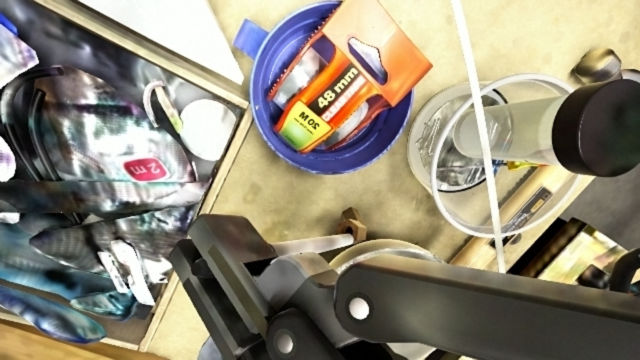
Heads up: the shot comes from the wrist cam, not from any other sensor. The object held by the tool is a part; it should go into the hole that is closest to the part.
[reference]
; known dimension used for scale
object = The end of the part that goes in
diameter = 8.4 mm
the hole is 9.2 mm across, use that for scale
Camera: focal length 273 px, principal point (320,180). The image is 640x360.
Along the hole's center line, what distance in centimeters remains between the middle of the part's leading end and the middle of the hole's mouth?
Hard to tell at this size: about 0.00 to 1.10 cm. A closer look would help.
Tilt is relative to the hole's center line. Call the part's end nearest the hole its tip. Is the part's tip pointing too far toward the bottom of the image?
No
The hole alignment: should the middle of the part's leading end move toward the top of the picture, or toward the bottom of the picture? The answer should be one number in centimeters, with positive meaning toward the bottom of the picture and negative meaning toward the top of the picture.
-0.56
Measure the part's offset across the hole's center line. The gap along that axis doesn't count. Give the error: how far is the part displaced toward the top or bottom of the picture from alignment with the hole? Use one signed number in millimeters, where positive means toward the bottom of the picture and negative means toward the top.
+5.6 mm
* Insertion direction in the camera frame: [0.39, 0.19, 0.90]
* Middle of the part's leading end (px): (348,239)
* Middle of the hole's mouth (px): (347,231)
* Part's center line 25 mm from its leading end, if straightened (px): (337,239)
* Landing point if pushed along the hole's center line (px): (348,239)
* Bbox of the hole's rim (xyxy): [341, 225, 352, 237]
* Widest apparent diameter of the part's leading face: 11 px
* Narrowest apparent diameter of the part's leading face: 11 px
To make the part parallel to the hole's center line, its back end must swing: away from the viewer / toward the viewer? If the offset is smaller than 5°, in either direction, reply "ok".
ok
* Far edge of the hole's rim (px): (341,231)
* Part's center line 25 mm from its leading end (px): (337,241)
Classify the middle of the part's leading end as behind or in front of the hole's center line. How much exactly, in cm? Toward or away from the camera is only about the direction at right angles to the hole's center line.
0.14 cm in front
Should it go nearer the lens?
No
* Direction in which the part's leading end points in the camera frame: [0.38, 0.14, 0.91]
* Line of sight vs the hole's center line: 17°
